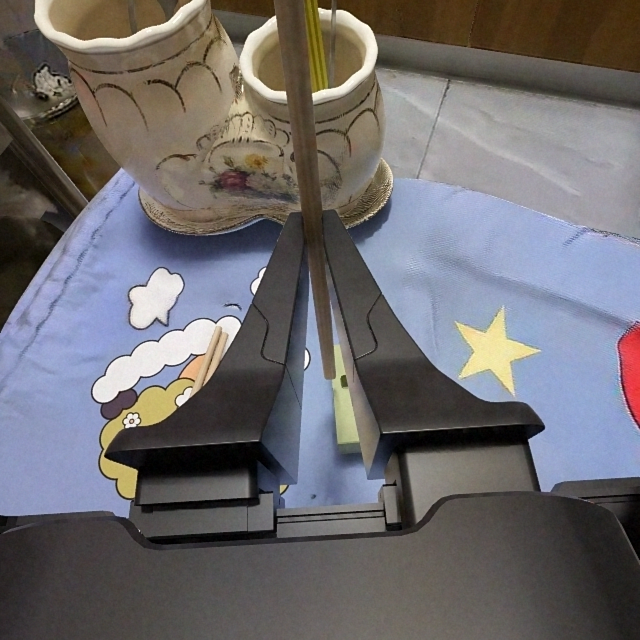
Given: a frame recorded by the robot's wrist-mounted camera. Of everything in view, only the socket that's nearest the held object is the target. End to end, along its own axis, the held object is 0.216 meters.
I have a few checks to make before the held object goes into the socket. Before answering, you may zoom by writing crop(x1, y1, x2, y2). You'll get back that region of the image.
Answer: crop(280, 320, 380, 420)
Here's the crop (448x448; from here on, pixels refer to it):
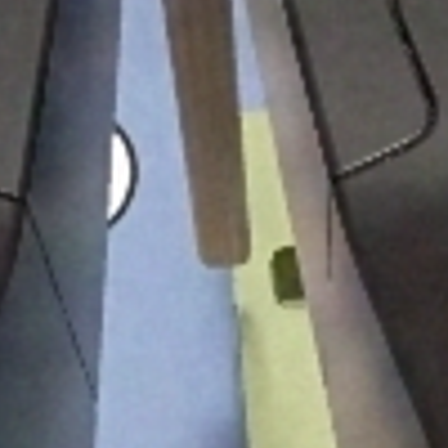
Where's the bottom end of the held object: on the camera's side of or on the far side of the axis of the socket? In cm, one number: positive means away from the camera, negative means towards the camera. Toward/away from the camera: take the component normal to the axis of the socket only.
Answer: -0.13
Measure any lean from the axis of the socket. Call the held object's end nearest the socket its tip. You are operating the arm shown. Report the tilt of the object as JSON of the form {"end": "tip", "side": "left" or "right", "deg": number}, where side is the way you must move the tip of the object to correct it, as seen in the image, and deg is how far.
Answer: {"end": "tip", "side": "right", "deg": 2}
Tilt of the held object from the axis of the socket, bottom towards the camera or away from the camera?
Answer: towards
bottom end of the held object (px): [224, 244]
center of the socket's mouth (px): [304, 275]
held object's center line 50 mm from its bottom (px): [203, 60]
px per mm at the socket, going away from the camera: 7.6
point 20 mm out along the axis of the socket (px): [299, 225]
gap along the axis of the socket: 2.11 cm
